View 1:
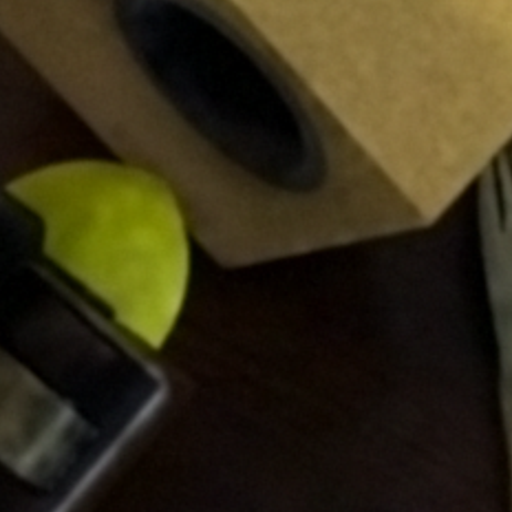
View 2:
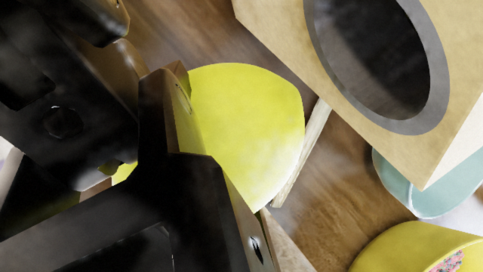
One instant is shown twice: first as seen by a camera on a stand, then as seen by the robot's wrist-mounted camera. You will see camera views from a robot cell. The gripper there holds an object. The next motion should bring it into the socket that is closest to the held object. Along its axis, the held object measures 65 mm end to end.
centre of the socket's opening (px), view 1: (216, 89)
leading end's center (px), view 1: (163, 183)
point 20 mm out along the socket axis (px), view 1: (150, 153)
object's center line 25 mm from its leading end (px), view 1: (80, 267)
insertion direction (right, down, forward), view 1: [0.66, -0.69, 0.28]
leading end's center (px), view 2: (297, 90)
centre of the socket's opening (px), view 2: (362, 50)
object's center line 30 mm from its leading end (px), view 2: (217, 143)
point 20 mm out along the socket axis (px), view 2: (309, 85)
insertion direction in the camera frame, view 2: [0.83, -0.54, 0.14]
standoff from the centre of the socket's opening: 20.8 mm
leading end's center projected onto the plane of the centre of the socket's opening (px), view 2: (349, 56)
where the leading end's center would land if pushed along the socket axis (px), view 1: (230, 117)
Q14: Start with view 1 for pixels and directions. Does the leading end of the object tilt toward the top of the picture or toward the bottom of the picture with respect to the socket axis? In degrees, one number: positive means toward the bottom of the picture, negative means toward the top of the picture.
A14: -0.9
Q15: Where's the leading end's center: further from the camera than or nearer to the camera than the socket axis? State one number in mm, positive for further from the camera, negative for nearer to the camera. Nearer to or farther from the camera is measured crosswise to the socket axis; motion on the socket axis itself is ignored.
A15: 5.6
